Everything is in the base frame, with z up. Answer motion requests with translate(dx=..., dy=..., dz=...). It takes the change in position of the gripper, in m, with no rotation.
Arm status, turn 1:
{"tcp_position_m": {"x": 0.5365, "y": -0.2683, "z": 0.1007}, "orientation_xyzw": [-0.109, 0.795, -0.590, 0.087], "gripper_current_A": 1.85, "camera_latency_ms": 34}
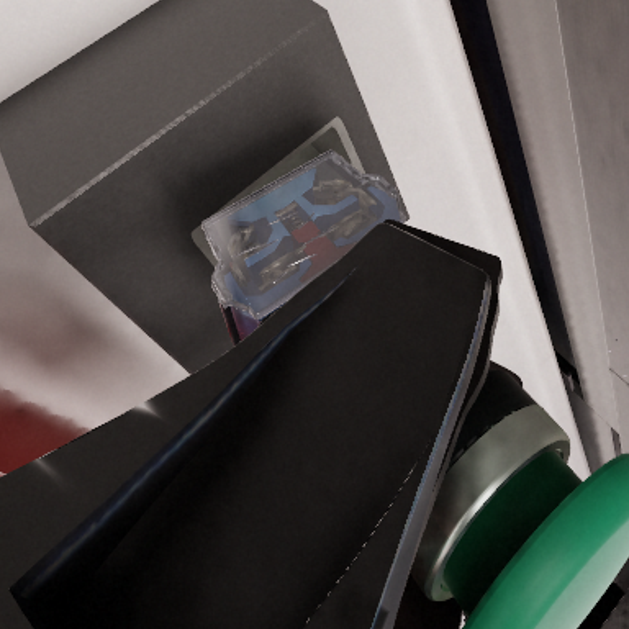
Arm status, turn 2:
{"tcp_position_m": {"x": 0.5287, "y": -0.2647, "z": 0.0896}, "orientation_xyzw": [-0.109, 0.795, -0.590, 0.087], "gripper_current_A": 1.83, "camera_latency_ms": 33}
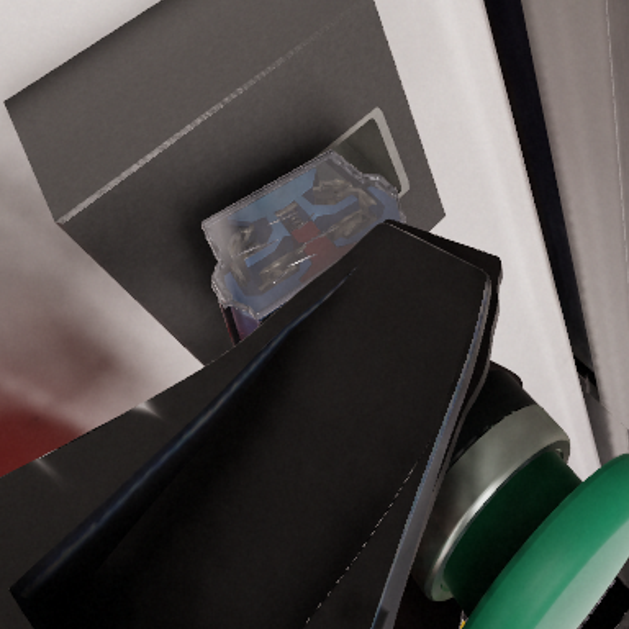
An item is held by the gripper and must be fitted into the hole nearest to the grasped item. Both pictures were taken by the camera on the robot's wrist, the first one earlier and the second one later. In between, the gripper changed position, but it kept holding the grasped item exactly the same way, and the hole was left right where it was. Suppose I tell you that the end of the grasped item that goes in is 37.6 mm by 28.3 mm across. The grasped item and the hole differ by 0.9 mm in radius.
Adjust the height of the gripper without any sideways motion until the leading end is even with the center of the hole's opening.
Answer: translate(dx=0.0000, dy=0.0000, dz=-0.0067)
